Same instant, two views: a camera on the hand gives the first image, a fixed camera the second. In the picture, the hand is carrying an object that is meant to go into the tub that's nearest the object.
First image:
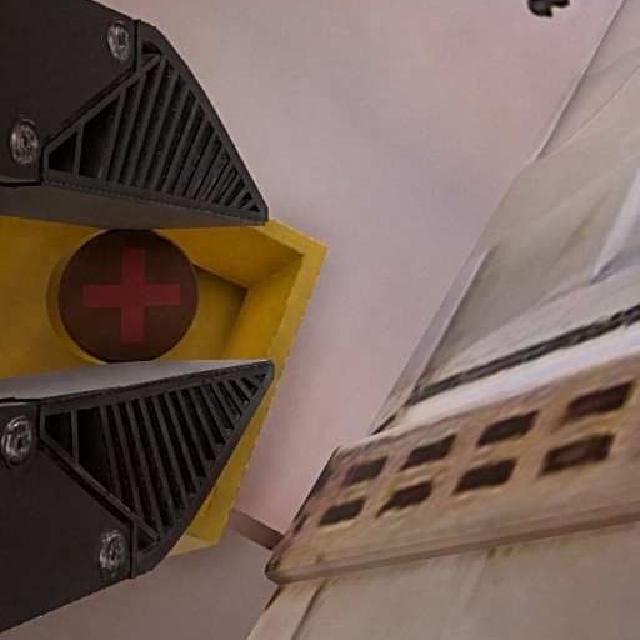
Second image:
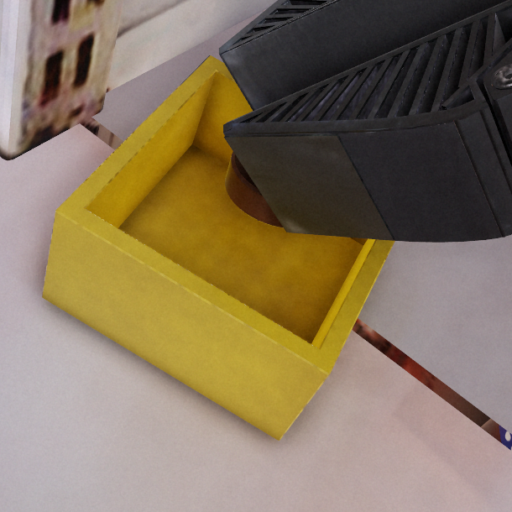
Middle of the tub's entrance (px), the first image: (124, 318)
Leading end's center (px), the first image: (117, 296)
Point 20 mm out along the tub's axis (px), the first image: (165, 289)
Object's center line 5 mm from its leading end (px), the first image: (128, 295)
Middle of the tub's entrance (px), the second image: (261, 193)
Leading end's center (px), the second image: (278, 193)
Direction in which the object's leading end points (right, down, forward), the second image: [-0.29, 0.78, 0.55]
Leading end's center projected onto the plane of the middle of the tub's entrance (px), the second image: (272, 206)
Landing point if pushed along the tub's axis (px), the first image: (108, 302)
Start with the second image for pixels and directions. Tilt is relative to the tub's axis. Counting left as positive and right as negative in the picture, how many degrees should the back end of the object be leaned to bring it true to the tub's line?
-6.0°
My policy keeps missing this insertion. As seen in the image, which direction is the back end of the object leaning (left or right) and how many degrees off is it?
Left, 6.0 degrees
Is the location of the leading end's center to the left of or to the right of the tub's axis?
Right
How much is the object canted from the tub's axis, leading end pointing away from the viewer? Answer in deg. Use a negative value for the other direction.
-11.6
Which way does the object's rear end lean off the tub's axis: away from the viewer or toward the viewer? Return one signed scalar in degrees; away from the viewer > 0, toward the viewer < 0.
11.6
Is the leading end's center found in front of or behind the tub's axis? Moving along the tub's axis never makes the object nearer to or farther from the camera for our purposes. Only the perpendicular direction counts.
In front
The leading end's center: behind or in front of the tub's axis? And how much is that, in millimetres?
In front, 2 mm
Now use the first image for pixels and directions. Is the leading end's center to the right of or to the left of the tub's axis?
Left
